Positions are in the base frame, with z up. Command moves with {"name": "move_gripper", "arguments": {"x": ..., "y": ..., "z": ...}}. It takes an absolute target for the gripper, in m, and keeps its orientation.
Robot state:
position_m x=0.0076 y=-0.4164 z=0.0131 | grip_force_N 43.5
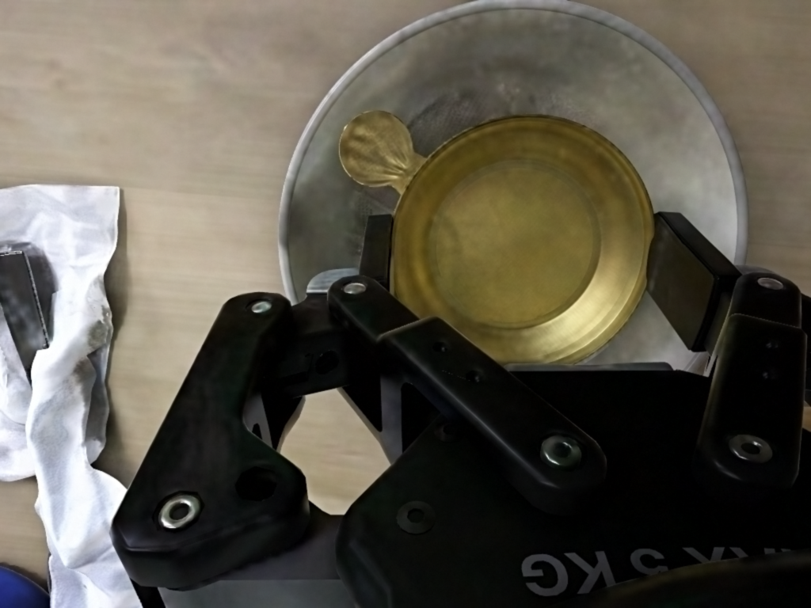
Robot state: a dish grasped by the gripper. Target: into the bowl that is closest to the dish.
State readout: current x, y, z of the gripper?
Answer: x=0.0076 y=-0.4164 z=0.0131
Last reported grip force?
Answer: 43.5 N
